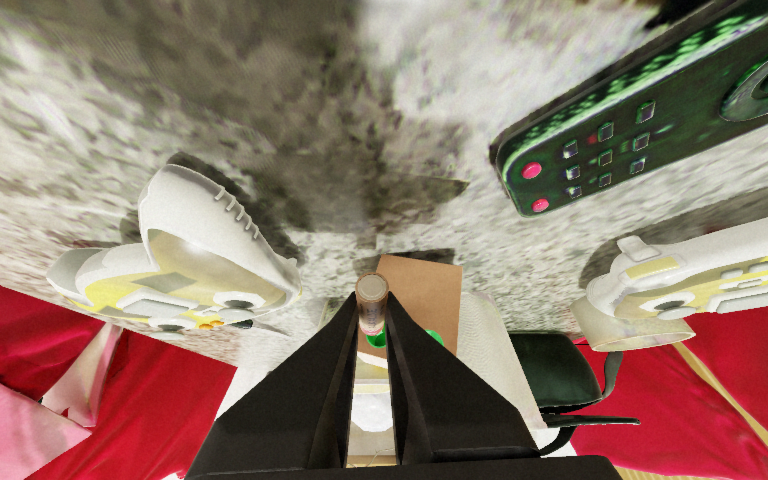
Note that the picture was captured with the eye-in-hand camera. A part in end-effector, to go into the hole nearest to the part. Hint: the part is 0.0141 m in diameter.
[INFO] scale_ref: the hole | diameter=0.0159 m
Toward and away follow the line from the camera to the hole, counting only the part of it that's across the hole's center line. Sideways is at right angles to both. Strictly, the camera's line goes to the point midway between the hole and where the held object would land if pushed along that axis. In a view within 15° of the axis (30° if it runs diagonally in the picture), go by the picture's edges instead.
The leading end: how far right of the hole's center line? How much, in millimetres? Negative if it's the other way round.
-1.6
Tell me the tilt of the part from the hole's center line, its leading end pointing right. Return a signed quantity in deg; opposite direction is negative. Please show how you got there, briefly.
Leading end at (372, 323)
50 mm back along its center line: (372, 286)
If it were straight, that would be at (352, 287)
The difference has a component of 17.9 px right
At about 2.42 px/mm, that's 17.9 / 2.42 = 7.4 mm
Its rear end leans asin(7.4 / 50) = 9° that way, so its leading end points left
Final answer: -9
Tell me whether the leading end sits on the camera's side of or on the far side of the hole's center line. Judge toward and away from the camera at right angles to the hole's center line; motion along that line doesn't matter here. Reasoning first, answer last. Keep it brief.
Leading end at (372, 323), hole at (379, 332)
Gap along the axis ≈ 10.5 mm
Pushed straight in, it lands at (374, 328)
Its miss has a component of 5.9 px away from the camera
Scale that way ≈ 1.6 px/mm
Offset = 5.9 / 1.6 = 3.7 mm
Final answer: far side
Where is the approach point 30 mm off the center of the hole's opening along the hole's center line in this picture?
(371, 317)
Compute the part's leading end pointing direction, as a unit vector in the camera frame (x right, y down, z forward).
[-0.04, 0.61, 0.79]
